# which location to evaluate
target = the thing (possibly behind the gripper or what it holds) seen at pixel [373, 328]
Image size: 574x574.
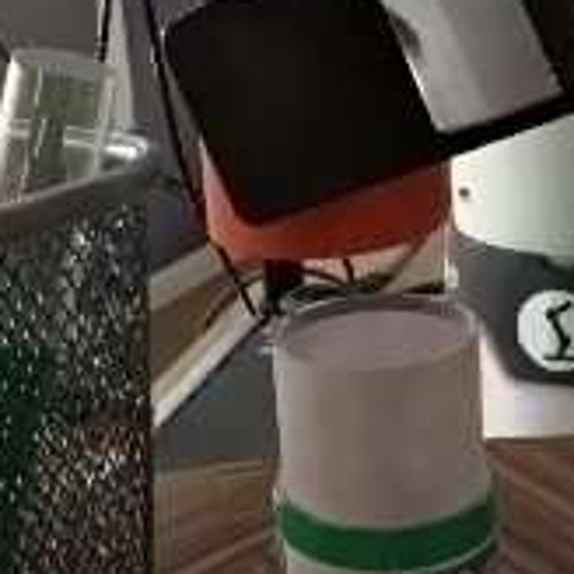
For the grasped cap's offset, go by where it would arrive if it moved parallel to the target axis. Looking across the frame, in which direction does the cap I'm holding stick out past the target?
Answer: To the left.
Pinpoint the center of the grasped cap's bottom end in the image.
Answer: [327, 222]
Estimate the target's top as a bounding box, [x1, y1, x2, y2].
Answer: [271, 292, 479, 369]
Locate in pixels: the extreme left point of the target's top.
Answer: [270, 335]
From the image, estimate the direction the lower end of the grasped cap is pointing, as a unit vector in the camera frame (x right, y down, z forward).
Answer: [0.14, 0.92, 0.36]
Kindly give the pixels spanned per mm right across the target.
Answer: 9.0
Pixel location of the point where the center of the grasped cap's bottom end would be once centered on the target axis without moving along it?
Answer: [366, 219]
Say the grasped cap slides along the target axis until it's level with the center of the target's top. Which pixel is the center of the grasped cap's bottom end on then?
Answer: [335, 330]
